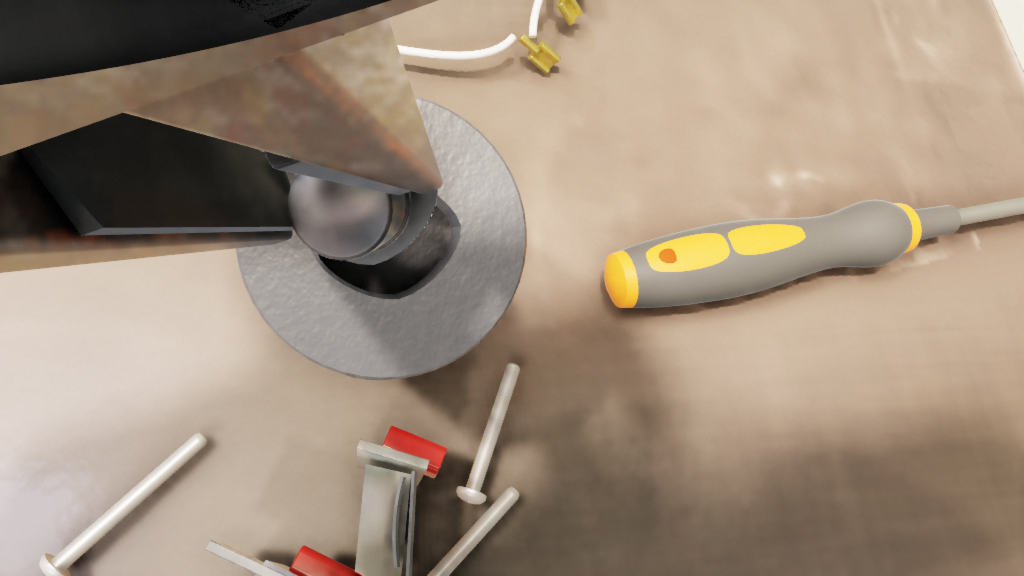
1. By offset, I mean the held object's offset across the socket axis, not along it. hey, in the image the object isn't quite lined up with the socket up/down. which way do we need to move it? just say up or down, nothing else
down
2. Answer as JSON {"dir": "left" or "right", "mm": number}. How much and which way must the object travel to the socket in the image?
{"dir": "right", "mm": 4.2}
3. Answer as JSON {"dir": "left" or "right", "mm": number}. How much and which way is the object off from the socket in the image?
{"dir": "left", "mm": 4.2}
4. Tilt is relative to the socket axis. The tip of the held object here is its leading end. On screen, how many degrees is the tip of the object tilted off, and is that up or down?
8°, up
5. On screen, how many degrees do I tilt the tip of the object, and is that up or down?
8°, down
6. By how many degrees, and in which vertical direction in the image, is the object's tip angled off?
8° up
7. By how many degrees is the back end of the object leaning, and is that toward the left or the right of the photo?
15°, toward the left.
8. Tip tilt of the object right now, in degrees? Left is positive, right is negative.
-15°
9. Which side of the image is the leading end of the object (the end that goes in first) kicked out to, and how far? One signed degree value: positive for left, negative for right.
-15°
